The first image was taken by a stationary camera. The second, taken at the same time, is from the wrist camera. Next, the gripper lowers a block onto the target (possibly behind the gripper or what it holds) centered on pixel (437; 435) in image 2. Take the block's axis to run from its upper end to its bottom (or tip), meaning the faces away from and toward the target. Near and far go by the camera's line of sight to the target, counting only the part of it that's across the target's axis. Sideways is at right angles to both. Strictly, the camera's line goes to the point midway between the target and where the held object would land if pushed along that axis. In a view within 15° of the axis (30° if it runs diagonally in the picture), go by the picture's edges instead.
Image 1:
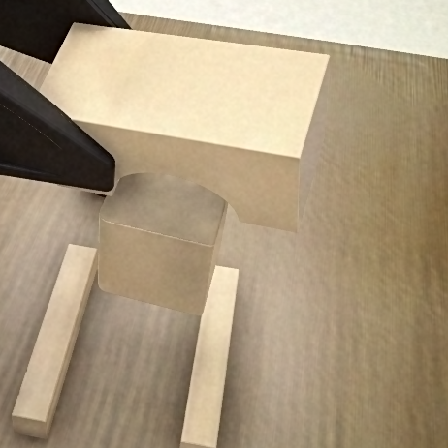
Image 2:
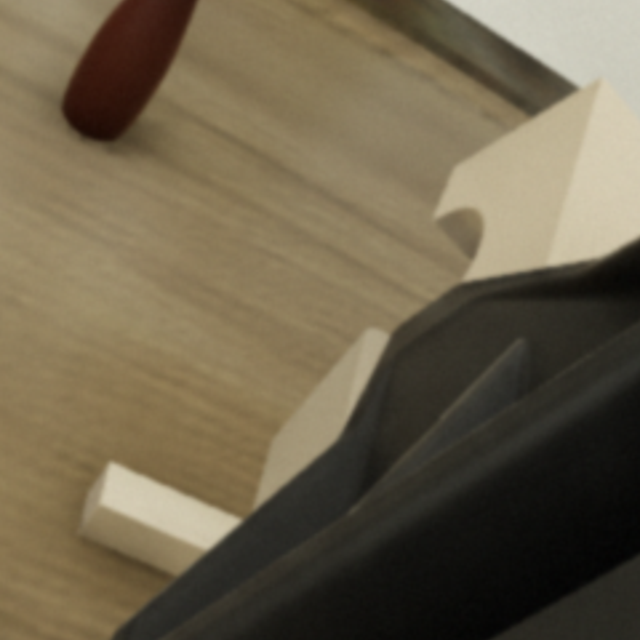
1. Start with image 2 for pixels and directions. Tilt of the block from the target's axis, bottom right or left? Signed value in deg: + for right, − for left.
-15
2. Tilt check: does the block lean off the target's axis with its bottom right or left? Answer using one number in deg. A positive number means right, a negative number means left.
-15
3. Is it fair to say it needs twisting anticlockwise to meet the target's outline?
Yes
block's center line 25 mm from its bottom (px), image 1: (178, 95)
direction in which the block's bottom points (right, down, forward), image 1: [0.17, 0.53, 0.83]
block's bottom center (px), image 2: (471, 363)
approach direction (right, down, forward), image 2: [-0.61, 0.56, 0.56]
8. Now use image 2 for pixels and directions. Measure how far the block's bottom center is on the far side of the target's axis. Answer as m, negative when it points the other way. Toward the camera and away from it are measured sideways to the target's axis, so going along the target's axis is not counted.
0.0030
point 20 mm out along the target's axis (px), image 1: (173, 135)
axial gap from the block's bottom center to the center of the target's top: 0.0106 m
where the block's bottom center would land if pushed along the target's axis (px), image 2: (428, 408)
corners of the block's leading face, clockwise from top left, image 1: (95, 101), (324, 137), (297, 233), (56, 185)
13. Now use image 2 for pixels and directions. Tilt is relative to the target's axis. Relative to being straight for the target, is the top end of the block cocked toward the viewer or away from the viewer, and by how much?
Toward the viewer, 2°
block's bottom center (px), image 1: (188, 162)
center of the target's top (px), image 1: (167, 194)
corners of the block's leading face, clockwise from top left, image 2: (453, 167), (571, 294), (493, 597), (335, 458)
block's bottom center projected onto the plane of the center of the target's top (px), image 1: (185, 192)
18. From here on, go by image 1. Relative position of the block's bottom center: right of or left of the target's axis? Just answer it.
right
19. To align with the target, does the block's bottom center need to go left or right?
left
